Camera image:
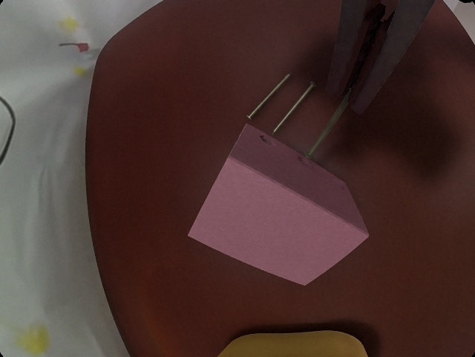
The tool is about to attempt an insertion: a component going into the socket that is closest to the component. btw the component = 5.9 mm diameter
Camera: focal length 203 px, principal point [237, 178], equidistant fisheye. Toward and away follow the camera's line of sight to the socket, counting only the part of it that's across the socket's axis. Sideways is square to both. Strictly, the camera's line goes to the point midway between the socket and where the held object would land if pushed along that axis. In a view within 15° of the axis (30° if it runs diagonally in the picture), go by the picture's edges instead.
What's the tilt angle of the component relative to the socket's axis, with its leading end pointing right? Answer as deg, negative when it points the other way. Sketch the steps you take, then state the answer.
Leading end at [308, 155]
30 mm back along its center line: [341, 108]
If it were straight, that would be at [341, 108]
The difference has a component of 0.2 px left
At about 2.12 px/mm, that's 0.2 / 2.12 = 0.1 mm
Its back end leans asin(0.1 / 30) = 0° that way
=> 0
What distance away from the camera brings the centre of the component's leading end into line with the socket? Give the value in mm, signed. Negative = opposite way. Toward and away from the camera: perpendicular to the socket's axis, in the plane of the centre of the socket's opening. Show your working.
Leading end at [308, 155], socket at [305, 162]
Gap along the axis ≈ 3.6 mm
Pushed straight in, it lands at [304, 161]
Its miss has a component of 0.9 px away from the camera
Scale that way ≈ 0.54 px/mm
Offset = 0.9 / 0.54 = 1.7 mm
=> -1.7
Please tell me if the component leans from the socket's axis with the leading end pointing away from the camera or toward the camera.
away
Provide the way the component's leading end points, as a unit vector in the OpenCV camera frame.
[-0.34, 0.67, 0.66]
